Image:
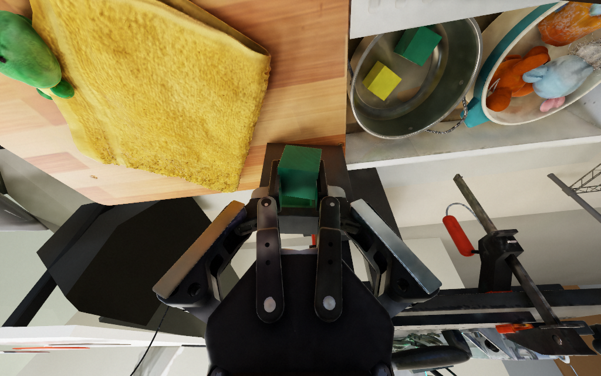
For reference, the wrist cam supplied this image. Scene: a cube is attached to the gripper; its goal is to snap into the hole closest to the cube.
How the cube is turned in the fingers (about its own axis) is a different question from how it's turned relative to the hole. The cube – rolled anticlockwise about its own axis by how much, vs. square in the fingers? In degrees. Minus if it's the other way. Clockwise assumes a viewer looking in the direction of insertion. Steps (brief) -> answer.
Across its leading end, its midline runs from (282, 182) to (316, 187)
Square in the fingers, that would run from (282, 184) to (316, 185)
So it's rolled about 10° clockwise
So: -10

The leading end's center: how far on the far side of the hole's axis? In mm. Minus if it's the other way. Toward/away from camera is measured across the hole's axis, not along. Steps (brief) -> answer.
Leading end at (299, 185), hole at (294, 191)
Gap along the axis ≈ 16.0 mm
Pushed straight in, it lands at (298, 196)
Its miss has a component of 4.9 px nearer to the camera
Scale that way ≈ 0.85 px/mm
Offset = 4.9 / 0.85 = 5.8 mm
So: -5.8

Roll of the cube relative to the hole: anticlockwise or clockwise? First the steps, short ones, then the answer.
Across its leading end, its midline runs from (282, 182) to (316, 187)
Matched to the hole, that would run from (282, 184) to (316, 185)
So it's rolled about 9° clockwise
So: clockwise

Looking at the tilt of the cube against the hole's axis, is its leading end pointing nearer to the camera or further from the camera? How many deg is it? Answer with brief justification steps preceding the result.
If it were straight, the cube would be seen about 41° from end-on
It's seen about 45° from end-on
Its tail end leans 45 - 41 = 4° further from the camera, so its leading end points nearer to the camera
So: nearer, 4°

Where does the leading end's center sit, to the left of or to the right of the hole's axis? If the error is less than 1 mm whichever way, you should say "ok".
right
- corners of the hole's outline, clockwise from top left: (279, 178), (310, 179), (312, 205), (276, 204)
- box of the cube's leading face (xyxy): [279, 171, 318, 200]
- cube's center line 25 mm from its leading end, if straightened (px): (301, 163)
